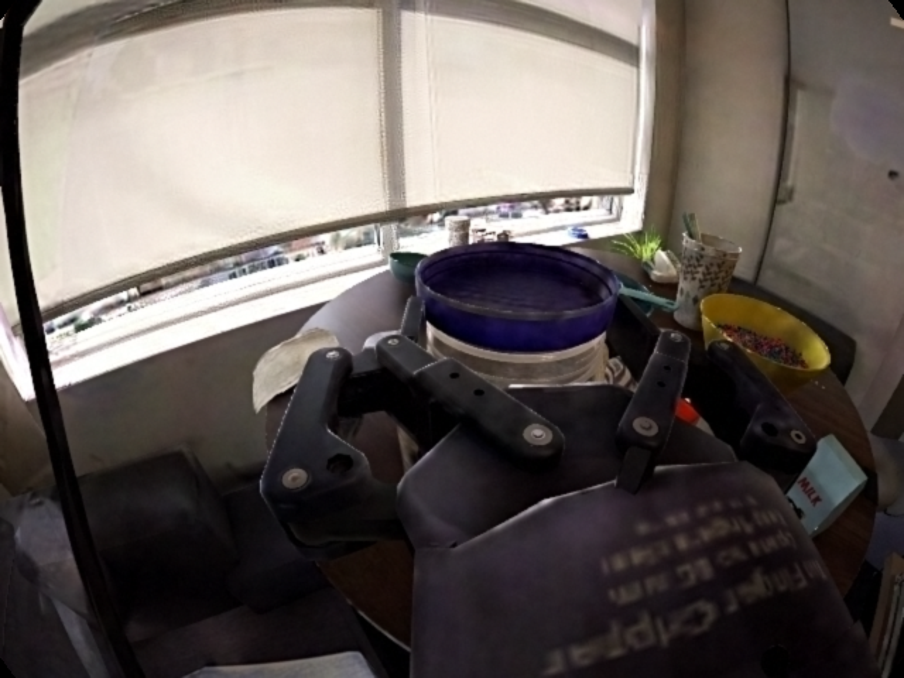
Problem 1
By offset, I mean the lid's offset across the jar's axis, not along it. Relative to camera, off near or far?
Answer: Near
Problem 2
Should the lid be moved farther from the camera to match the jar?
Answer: Yes
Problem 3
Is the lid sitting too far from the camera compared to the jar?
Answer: No
